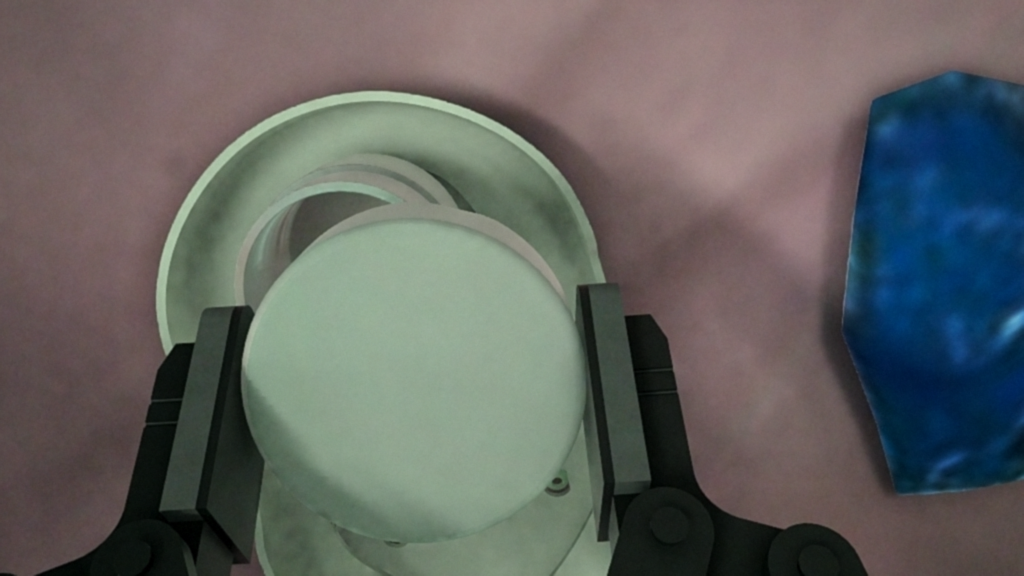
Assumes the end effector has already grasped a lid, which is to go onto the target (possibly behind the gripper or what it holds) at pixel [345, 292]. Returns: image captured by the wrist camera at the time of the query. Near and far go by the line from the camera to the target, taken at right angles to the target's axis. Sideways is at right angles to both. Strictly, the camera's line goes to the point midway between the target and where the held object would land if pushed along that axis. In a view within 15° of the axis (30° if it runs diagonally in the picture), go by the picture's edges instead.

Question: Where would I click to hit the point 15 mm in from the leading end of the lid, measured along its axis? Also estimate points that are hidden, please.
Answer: [416, 383]

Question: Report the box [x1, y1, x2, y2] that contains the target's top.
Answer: [235, 182, 454, 396]

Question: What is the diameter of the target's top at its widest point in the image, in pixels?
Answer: 226 px

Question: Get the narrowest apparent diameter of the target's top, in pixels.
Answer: 213 px

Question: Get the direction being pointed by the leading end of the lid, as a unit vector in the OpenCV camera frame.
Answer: [-0.03, -0.25, 0.97]

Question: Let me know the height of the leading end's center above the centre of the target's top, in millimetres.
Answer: 23 mm

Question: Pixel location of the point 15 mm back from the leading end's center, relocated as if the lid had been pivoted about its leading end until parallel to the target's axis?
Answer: [415, 382]

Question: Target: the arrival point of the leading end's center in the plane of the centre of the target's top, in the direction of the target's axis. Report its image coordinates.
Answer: [431, 318]

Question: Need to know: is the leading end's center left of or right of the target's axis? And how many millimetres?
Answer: Right, 18 mm

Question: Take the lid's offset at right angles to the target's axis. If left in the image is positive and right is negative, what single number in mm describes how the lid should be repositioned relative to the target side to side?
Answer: +18 mm

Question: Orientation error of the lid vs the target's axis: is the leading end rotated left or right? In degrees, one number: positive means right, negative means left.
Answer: 0

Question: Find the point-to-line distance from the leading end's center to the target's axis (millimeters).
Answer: 18 mm
